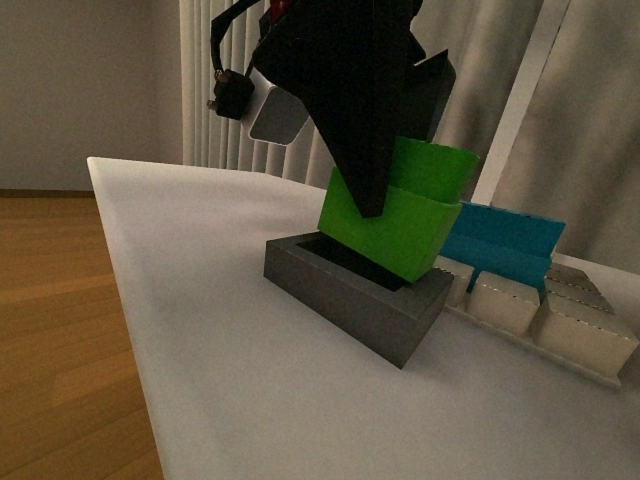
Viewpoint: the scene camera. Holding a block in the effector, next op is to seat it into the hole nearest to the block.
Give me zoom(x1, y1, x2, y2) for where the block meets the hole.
zoom(170, 40, 470, 340)
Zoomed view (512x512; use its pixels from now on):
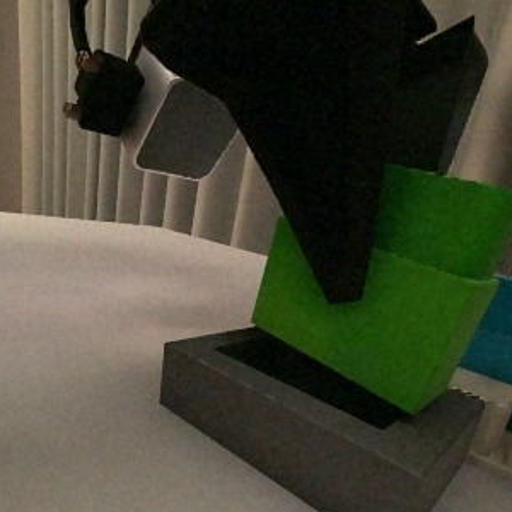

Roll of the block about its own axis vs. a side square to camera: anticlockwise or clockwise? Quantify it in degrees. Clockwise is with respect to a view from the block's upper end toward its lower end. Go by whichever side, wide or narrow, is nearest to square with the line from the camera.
23.0° clockwise

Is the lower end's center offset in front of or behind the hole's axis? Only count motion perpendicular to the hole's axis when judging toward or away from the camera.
behind

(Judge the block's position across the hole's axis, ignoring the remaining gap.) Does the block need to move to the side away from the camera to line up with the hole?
No

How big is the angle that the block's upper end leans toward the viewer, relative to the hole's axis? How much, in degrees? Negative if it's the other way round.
3.0

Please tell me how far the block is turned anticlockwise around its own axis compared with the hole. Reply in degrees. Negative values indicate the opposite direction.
-0.4

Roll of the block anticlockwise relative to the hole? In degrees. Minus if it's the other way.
-0.4

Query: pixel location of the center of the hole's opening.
(313, 372)

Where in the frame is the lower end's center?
(343, 354)

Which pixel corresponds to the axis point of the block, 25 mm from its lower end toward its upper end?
(369, 284)

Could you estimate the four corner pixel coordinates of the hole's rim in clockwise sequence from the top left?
(212, 348), (270, 335), (425, 398), (383, 431)

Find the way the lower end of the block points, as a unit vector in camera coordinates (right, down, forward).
[-0.25, 0.89, 0.38]

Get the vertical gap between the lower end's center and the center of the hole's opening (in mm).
7.5

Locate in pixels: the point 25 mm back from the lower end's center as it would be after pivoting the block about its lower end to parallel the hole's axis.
(360, 281)

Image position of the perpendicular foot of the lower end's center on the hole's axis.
(318, 351)

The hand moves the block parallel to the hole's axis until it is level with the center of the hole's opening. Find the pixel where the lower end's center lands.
(338, 375)
